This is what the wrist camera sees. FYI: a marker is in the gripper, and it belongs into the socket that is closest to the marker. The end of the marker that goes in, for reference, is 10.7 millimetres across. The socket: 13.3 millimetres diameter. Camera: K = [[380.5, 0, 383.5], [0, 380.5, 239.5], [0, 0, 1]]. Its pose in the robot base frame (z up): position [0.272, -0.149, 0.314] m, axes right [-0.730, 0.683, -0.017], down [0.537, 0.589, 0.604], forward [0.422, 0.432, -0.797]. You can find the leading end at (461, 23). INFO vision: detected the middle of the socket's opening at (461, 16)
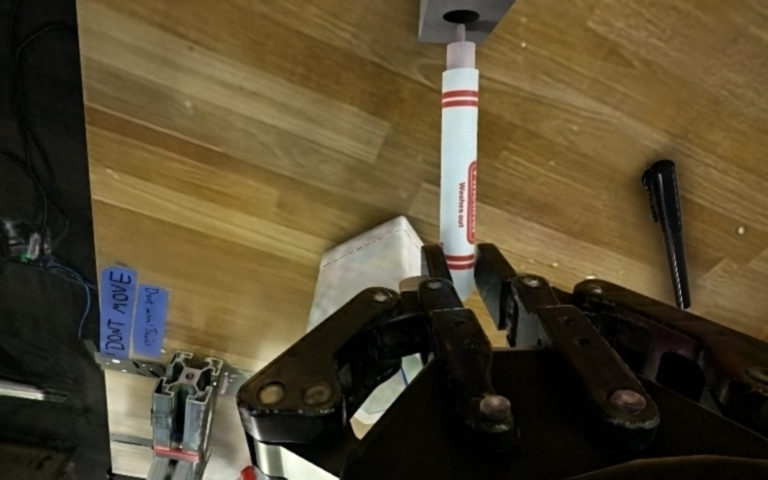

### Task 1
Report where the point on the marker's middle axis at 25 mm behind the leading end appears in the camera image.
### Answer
(460, 92)
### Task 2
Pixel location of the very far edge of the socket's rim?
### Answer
(460, 23)
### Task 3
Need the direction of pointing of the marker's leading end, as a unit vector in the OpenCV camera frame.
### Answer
[-0.02, -0.98, -0.20]
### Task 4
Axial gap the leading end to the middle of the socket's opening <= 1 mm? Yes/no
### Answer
Yes
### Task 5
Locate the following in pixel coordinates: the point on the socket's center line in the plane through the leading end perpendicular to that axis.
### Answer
(461, 16)
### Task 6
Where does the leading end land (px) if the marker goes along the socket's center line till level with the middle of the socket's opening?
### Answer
(461, 23)
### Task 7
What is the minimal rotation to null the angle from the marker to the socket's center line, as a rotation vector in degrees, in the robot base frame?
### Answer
[1, 1, -3]
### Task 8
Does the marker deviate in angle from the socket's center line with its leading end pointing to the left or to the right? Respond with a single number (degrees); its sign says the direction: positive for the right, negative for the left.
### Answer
-4
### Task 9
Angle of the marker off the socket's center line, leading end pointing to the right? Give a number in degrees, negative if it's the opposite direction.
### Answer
-4
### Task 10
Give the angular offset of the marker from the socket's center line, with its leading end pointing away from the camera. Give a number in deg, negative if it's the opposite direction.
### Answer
-1
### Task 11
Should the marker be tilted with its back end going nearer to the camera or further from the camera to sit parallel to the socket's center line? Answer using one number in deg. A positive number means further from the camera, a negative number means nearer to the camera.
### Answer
-1
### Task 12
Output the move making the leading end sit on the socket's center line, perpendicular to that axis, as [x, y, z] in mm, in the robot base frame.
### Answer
[-1.1, -3.2, 6.4]
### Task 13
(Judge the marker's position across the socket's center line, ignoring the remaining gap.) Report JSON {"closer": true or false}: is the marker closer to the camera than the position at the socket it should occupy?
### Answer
{"closer": false}
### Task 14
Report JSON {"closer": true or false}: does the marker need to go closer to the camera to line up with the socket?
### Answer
{"closer": true}
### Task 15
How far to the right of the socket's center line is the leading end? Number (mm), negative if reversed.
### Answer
0.3
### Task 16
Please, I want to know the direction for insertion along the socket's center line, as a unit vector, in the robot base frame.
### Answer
[-0.64, -0.63, -0.43]
